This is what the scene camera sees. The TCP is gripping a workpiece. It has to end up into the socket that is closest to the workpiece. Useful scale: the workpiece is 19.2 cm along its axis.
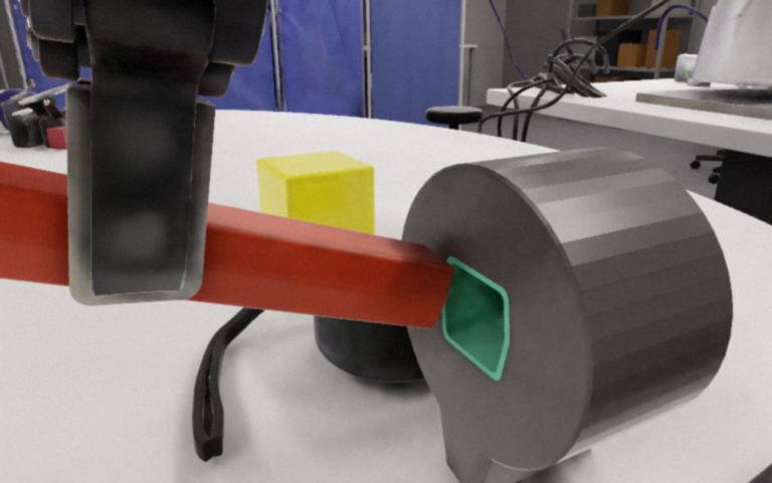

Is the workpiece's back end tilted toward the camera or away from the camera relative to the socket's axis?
Toward
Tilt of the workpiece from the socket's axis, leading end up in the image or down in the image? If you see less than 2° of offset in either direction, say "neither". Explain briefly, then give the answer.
Leading end at [427, 285]
50 mm back along its center line: [232, 254]
If it were straight, that would be at [230, 331]
The difference has a component of 72.1 px up in the image
At about 4.65 px/mm, that's 72.1 / 4.65 = 15.5 mm
Its back end leans asin(15.5 / 50) = 18° that way, so its leading end points down in the image
=> Down
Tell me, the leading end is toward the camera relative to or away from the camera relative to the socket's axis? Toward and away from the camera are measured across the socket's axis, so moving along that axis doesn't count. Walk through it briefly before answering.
Leading end at [427, 285], socket at [472, 316]
Gap along the axis ≈ 4.9 mm
Pushed straight in, it lands at [443, 281]
Its miss has a component of 18.8 px away from the camera
Scale that way ≈ 2.13 px/mm
Offset = 18.8 / 2.13 = 8.8 mm
=> Away
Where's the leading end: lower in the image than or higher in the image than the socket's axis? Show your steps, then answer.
Leading end at [427, 285], socket at [472, 316]
Gap along the axis ≈ 4.9 mm
Pushed straight in, it lands at [443, 281]
Its miss has a component of 40.6 px up in the image
Scale that way ≈ 4.03 px/mm
Offset = 40.6 / 4.03 = 10.1 mm
=> Higher
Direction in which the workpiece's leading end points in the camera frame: [0.86, 0.17, 0.47]
